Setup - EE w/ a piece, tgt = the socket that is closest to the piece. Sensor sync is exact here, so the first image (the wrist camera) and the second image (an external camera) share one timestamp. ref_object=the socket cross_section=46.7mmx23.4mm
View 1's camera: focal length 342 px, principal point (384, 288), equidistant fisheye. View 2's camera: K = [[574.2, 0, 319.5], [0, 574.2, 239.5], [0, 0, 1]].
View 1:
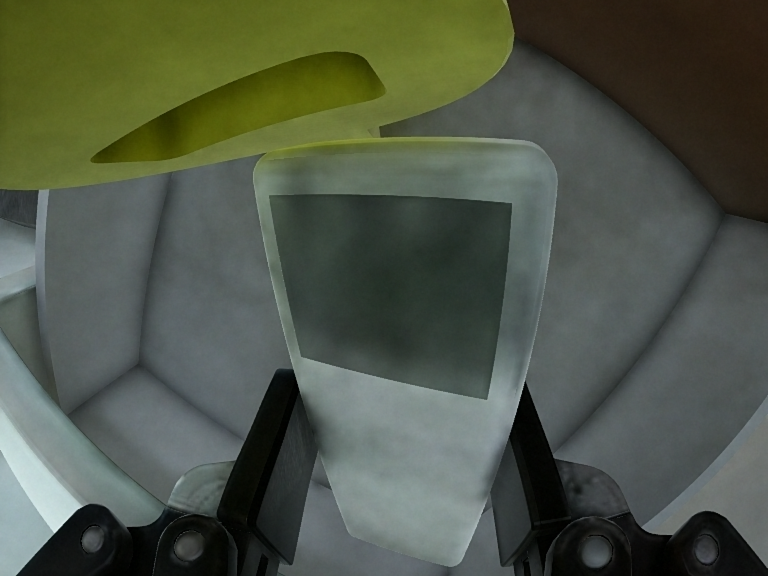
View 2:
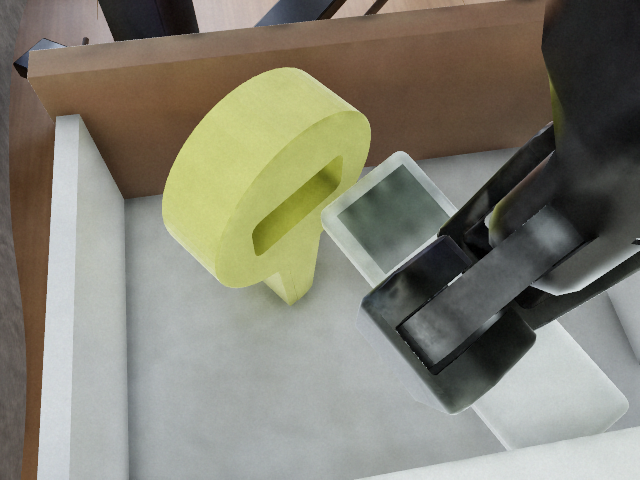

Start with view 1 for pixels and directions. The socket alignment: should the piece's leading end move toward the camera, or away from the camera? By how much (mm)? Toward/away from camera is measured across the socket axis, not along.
5.5 mm away
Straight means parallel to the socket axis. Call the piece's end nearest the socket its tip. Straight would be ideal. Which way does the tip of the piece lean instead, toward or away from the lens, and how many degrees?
Toward the lens, 12°
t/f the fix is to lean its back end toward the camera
true
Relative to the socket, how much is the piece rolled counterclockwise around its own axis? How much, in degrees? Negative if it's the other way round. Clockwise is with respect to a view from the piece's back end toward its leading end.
+14
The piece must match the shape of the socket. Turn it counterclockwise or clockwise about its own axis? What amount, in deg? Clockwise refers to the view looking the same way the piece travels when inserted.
14 deg clockwise
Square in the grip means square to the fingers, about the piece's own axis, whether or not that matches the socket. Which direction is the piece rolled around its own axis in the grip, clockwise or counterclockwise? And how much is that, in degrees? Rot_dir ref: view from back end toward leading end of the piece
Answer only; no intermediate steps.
20 deg counterclockwise
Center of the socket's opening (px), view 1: (224, 119)
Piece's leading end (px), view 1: (397, 138)
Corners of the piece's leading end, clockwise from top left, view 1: (246, 154), (309, 142), (544, 141), (553, 148)
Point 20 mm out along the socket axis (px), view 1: (245, 248)
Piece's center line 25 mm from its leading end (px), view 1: (404, 300)
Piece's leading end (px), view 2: (358, 185)
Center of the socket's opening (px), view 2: (299, 205)
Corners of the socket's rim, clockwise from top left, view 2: (250, 229), (343, 150), (340, 185), (256, 259)
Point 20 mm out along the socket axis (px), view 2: (338, 238)
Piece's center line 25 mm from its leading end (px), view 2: (400, 233)
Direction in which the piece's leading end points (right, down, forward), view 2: [-0.62, -0.76, 0.19]
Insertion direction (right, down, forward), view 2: [-0.72, -0.62, 0.31]
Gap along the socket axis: 8.3 mm
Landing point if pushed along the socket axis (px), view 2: (343, 172)
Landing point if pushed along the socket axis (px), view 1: (388, 82)
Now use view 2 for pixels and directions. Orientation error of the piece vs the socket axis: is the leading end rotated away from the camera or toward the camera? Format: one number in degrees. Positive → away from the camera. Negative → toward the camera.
-6
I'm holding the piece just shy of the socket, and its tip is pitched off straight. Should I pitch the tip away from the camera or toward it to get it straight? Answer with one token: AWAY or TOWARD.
AWAY
